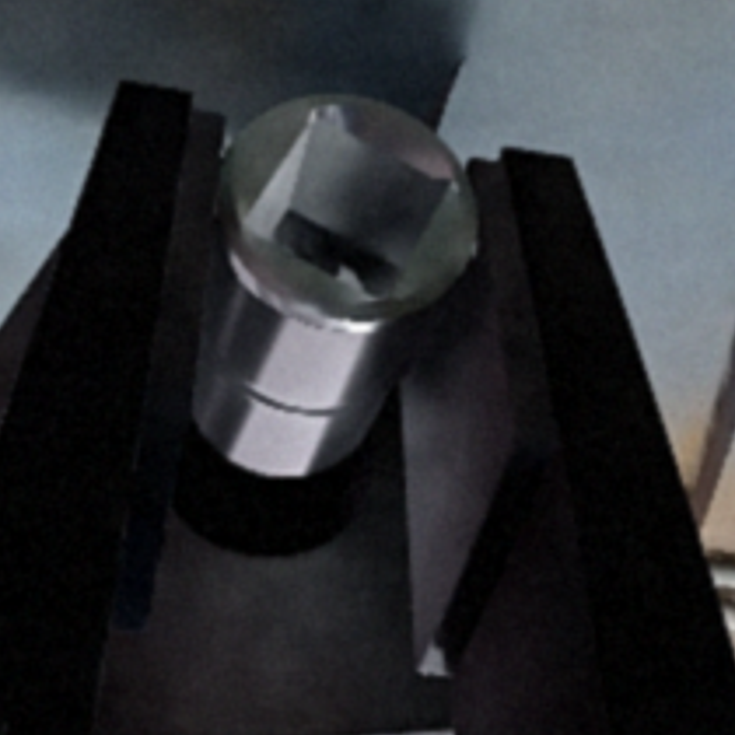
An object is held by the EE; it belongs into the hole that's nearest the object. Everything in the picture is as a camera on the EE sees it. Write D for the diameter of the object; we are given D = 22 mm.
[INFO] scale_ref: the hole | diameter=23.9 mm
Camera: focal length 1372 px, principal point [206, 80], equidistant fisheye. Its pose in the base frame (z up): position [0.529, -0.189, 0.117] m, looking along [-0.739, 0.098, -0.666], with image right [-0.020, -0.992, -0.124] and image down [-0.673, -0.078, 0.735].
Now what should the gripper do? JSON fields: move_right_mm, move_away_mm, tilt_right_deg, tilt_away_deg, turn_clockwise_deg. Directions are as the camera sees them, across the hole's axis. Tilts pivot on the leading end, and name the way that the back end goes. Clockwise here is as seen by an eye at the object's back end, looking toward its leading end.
{"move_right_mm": 0.4, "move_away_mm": -3.5, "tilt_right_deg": -1, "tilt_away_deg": 5, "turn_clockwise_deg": 0}
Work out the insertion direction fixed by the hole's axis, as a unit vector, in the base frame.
[-0.99, 0.13, 0.00]
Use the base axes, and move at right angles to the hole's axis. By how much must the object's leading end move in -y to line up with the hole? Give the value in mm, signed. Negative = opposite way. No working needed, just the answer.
-0.2
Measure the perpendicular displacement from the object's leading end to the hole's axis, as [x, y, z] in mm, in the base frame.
[0.0, 0.2, 3.5]
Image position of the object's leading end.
[281, 389]
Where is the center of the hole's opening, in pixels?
[263, 454]
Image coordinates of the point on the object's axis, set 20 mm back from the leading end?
[313, 302]
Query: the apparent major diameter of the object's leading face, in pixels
191
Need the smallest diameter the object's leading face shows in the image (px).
171
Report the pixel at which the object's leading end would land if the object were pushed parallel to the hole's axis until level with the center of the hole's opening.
[269, 425]
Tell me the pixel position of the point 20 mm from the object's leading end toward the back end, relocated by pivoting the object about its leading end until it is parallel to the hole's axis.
[315, 286]
